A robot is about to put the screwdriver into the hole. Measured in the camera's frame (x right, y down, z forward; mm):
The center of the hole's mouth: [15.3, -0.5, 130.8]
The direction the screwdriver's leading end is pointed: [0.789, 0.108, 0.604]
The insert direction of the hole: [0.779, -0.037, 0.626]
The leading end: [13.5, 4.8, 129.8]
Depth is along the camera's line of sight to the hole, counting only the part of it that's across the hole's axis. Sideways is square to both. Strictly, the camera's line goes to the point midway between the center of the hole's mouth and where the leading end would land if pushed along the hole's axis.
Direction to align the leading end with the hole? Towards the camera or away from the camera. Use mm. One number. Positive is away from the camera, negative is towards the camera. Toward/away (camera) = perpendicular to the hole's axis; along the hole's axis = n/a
-0.6
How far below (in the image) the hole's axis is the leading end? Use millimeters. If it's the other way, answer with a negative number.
5.2
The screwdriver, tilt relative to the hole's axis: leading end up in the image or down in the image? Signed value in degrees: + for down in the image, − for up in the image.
8
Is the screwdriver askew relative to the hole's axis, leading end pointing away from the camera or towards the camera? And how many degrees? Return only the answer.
1° towards
